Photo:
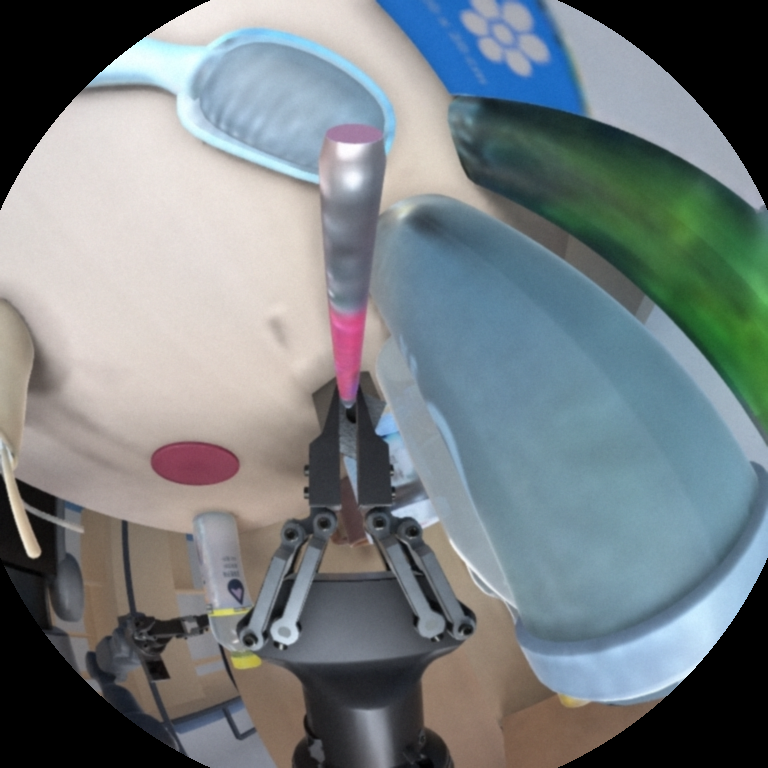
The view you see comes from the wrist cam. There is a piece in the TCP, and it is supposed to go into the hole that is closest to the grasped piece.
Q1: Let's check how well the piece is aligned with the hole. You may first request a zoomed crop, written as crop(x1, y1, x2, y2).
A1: crop(280, 350, 380, 450)
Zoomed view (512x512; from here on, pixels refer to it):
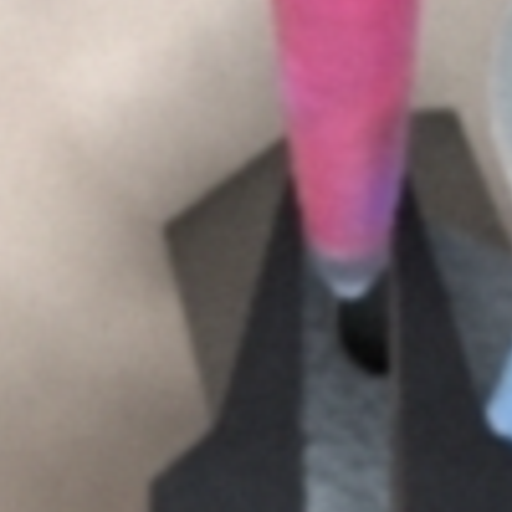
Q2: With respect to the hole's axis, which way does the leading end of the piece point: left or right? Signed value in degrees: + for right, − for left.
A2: -1
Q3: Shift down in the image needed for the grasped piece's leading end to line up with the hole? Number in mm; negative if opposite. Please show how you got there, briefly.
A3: Leading end at (349, 279), hole at (391, 314)
Gap along the axis ≈ 2.2 mm
Pushed straight in, it lands at (350, 281)
Its miss has a component of 32.7 px up in the image
Scale that way ≈ 8.41 px/mm
Offset = 32.7 / 8.41 = 3.9 mm
So: 3.9
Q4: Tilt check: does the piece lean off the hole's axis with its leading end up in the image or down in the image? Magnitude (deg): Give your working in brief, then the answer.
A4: Leading end at (349, 279)
50 mm back along its center line: (348, 143)
If it were straight, that would be at (337, 239)
The difference has a component of 96.7 px up in the image
At about 11.76 px/mm, that's 96.7 / 11.76 = 8.2 mm
Its back end leans asin(8.2 / 50) = 9° that way, so its leading end points down in the image
So: 9° down
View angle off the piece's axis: 13°
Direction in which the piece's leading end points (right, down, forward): [-0.11, 0.30, 0.95]
